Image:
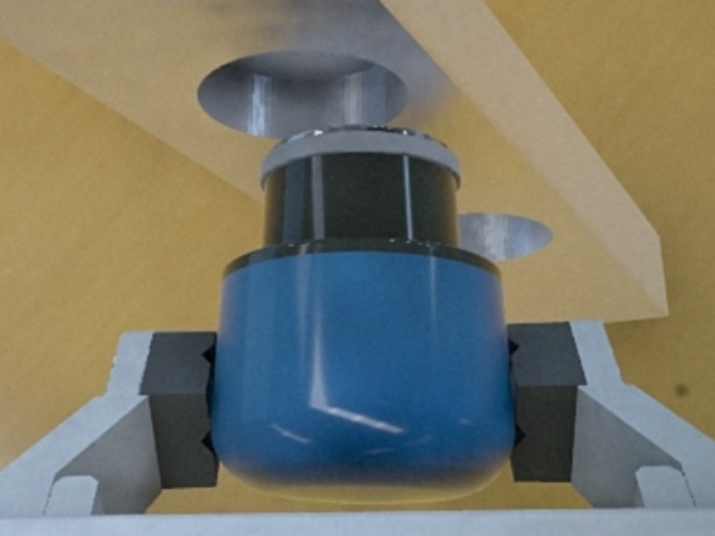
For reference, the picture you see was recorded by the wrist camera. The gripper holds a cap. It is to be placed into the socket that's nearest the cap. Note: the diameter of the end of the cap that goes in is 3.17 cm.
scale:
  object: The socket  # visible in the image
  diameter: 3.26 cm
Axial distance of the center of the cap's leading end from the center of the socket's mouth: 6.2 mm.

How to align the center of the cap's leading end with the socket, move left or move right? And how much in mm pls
left, 9 mm
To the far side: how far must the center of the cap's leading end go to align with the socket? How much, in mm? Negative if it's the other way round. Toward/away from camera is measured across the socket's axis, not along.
-9
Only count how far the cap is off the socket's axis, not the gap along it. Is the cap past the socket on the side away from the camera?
Yes
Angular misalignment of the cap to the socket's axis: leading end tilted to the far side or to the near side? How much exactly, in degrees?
near side, 1°
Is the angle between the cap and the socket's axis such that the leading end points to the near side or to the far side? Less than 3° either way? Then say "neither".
neither
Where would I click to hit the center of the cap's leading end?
[359, 158]
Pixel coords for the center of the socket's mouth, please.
[302, 99]
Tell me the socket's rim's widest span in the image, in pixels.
211 px
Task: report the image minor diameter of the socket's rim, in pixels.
90 px
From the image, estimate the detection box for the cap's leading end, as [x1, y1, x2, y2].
[267, 122, 453, 189]
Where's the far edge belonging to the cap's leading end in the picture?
[357, 189]
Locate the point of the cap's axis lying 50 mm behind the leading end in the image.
[361, 484]
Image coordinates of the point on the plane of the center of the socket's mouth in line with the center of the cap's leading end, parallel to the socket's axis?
[359, 122]
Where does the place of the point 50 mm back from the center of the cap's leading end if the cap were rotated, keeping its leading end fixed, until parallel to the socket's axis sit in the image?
[363, 483]
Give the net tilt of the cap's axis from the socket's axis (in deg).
1°
